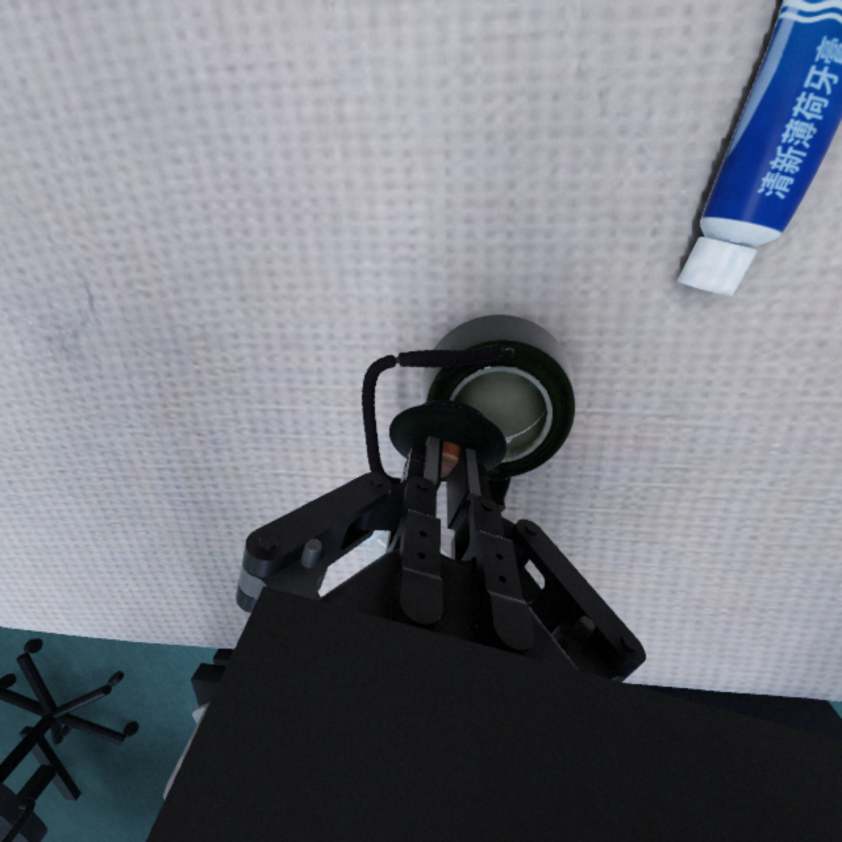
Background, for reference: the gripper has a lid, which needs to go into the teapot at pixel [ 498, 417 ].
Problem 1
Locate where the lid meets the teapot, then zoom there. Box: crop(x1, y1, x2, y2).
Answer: crop(260, 220, 620, 580)
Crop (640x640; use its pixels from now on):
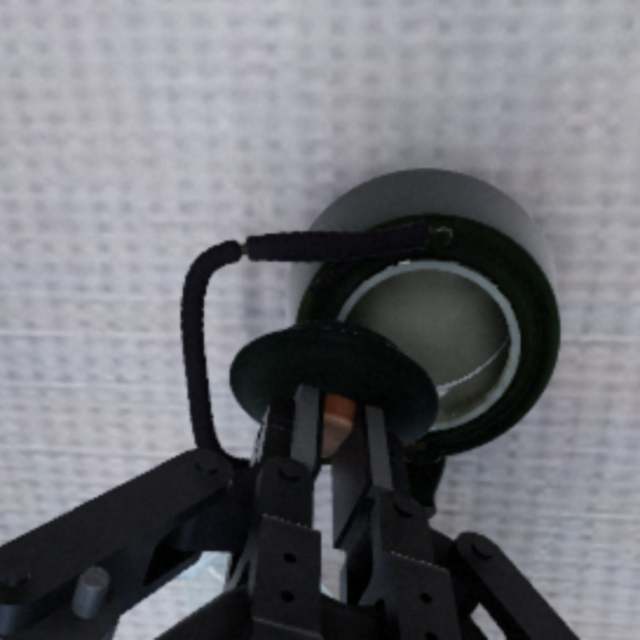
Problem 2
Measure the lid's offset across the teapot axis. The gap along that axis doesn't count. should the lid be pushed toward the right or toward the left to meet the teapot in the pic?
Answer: toward the right
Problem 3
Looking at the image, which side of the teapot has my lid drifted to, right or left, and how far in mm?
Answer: Left, 26 mm
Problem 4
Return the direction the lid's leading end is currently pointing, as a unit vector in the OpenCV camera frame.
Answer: [0.20, -0.80, 0.57]
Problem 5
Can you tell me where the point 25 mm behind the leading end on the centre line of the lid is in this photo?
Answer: (324, 435)
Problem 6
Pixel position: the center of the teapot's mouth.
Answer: (424, 350)
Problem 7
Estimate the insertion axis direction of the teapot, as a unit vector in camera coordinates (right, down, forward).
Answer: [0.12, -0.41, 0.91]
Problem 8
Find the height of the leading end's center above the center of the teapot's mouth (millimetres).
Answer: 17 mm
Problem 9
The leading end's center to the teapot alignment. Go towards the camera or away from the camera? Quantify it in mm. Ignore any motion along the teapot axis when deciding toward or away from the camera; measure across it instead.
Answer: Away, 3 mm
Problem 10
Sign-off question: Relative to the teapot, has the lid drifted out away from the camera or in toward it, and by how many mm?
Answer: In toward the camera, 3 mm
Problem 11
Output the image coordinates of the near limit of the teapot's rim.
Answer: (426, 268)
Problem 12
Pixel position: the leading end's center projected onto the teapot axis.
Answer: (427, 373)
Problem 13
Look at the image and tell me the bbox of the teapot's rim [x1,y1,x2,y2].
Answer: [339, 269, 512, 424]
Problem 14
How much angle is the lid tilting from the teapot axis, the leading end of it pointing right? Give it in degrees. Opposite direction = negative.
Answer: 7
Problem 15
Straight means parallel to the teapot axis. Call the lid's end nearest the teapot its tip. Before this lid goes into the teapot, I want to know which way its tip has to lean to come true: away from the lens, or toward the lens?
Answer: Away from the lens
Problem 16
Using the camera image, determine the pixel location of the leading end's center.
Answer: (338, 363)
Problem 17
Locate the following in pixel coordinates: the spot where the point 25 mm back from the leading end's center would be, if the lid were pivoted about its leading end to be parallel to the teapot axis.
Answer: (333, 402)
